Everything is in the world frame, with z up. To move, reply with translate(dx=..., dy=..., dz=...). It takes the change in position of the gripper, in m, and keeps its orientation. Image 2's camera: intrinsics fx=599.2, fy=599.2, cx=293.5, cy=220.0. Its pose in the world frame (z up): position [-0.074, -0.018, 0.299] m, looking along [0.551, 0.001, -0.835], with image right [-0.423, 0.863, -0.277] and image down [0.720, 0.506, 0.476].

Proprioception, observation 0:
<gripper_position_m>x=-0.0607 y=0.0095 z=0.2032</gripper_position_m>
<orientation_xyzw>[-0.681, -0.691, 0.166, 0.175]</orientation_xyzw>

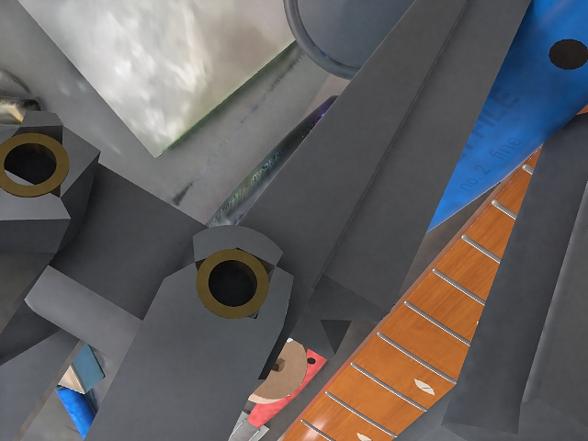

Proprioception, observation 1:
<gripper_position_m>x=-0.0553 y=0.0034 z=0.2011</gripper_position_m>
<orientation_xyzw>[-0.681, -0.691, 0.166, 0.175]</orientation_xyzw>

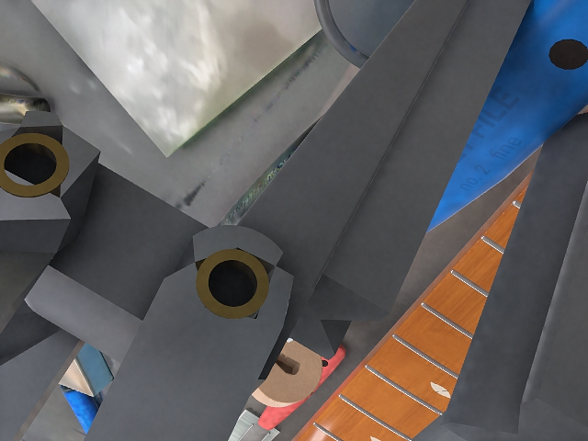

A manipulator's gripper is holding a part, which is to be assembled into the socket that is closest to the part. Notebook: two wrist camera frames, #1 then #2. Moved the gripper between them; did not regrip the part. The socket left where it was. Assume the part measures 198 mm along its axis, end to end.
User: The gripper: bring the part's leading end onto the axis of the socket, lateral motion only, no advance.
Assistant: translate(dx=0.0009, dy=0.0084, dz=0.0015)
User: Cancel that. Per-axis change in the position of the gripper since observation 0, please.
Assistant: x=0.0054 y=-0.0061 z=-0.0021
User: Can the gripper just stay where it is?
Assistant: translate(dx=0.0000, dy=0.0000, dz=0.0000)
